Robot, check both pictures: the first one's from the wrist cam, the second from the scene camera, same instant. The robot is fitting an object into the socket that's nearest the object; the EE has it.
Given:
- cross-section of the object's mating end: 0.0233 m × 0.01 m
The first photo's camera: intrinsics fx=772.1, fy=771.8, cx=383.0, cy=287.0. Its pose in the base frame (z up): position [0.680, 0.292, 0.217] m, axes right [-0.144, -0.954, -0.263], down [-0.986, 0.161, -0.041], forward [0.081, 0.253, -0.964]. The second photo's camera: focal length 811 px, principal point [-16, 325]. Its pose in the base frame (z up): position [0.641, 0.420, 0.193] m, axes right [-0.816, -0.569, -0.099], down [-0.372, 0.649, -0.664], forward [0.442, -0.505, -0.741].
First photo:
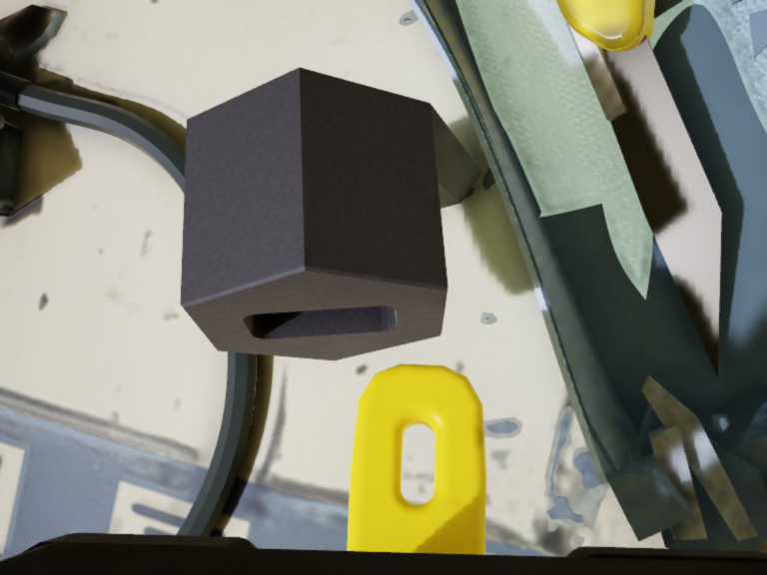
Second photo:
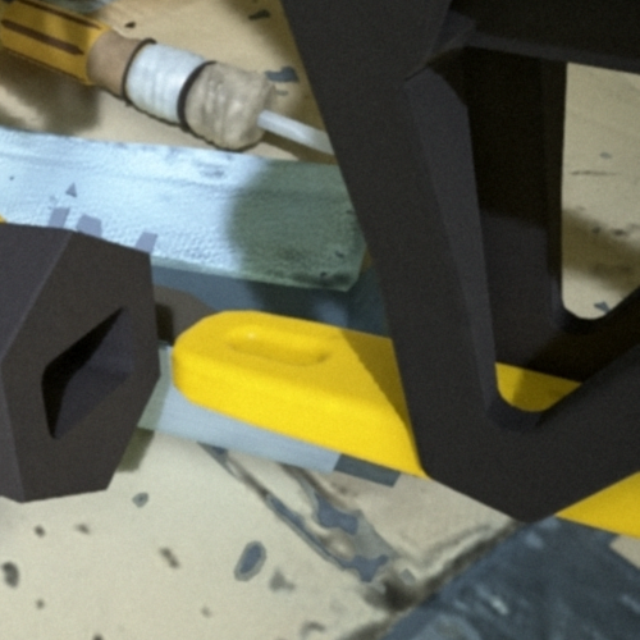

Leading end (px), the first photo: [421, 368]
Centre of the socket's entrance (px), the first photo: [322, 323]
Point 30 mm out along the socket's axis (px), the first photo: [327, 484]
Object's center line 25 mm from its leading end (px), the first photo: [416, 505]
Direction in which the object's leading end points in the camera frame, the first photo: [0.05, -0.93, 0.36]
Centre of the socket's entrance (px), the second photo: [91, 370]
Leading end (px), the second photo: [189, 346]
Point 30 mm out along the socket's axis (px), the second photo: [253, 408]
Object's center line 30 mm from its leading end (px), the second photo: [348, 389]
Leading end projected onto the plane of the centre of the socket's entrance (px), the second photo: [144, 338]
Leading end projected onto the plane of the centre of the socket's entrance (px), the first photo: [417, 320]
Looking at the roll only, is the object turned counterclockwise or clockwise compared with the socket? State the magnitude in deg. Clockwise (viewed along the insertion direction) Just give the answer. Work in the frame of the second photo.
Clockwise, 0.2 deg
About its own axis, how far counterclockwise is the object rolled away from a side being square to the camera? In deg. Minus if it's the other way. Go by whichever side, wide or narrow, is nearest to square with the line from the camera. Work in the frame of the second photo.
33.5
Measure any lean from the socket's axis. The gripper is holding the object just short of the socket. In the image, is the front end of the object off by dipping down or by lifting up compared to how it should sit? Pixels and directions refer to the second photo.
up
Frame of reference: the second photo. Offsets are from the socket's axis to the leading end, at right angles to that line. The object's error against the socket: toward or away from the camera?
Away
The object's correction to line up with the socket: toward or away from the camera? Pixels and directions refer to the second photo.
Toward
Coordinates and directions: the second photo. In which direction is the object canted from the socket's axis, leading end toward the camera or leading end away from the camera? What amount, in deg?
Away, 5.3 deg
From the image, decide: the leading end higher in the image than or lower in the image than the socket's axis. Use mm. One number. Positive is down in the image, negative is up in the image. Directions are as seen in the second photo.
-8.0
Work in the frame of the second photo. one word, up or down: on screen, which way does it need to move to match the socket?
down
